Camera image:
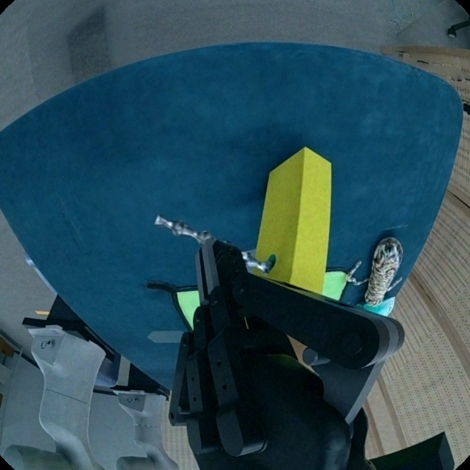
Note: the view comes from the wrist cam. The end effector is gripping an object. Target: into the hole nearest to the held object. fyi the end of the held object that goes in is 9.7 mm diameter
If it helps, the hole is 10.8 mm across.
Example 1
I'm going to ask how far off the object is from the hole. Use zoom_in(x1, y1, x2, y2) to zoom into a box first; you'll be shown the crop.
zoom_in(210, 230, 310, 330)
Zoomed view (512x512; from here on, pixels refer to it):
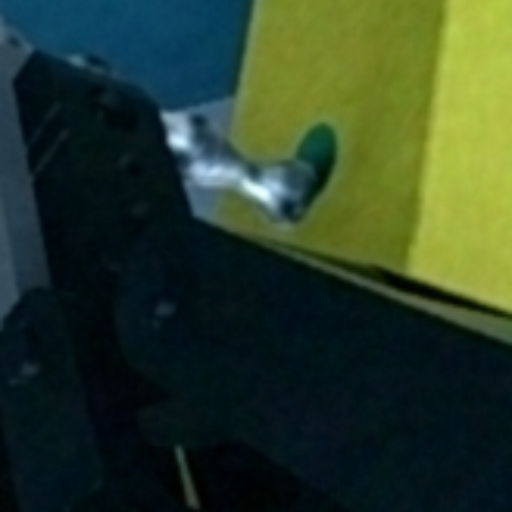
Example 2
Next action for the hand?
Tilt the object's rear end 6° toward the bottom of the picture and 4° to the far side, pivoting on its leading end. Move the object 5 mm toward the top of the picture and 10 mm to the far side. Then push it straight in.
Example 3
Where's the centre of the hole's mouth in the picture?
[313, 162]
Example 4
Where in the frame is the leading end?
[295, 196]
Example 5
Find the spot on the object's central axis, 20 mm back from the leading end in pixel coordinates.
[179, 148]
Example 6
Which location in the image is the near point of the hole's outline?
[332, 167]
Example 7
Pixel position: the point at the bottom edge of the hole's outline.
[303, 197]
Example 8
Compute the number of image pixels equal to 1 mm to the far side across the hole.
3.5
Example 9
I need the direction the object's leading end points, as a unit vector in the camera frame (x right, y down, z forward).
[0.83, 0.39, 0.40]
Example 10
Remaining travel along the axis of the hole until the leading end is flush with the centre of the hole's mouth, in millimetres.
7 mm
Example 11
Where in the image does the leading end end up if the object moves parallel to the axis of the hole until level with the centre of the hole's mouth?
[337, 208]
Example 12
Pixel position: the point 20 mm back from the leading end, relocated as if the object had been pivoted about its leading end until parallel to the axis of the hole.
[170, 161]
